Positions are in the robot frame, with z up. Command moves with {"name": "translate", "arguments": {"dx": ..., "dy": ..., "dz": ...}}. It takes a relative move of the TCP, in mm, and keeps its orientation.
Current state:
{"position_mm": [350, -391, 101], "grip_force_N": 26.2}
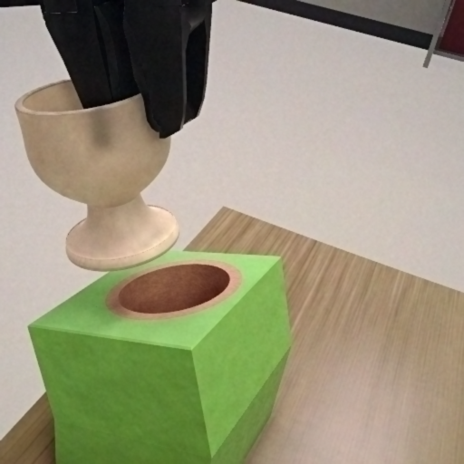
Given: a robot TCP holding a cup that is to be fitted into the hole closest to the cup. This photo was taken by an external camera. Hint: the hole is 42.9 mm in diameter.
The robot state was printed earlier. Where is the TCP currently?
[350, -391, 101]
